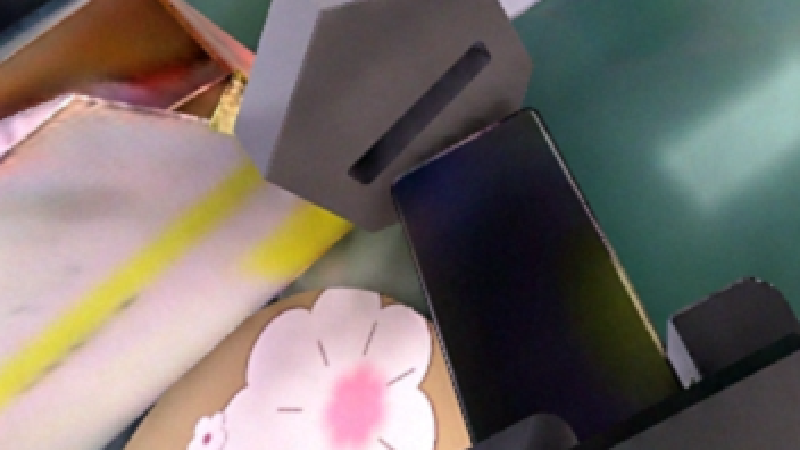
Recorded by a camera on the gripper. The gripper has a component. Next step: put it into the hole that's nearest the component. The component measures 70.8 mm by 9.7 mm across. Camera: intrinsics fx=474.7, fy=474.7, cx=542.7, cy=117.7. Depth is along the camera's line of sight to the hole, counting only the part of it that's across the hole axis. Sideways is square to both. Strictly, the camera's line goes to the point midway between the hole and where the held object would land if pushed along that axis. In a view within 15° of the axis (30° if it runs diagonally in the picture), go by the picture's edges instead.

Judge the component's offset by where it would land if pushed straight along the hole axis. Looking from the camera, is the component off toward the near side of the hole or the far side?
Far side

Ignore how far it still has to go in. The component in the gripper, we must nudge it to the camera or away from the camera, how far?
To the camera, 18.9 mm.

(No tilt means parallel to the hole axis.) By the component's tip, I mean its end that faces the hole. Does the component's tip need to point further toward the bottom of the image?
Yes

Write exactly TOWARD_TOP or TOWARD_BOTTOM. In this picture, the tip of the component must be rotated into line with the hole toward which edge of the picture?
TOWARD_BOTTOM
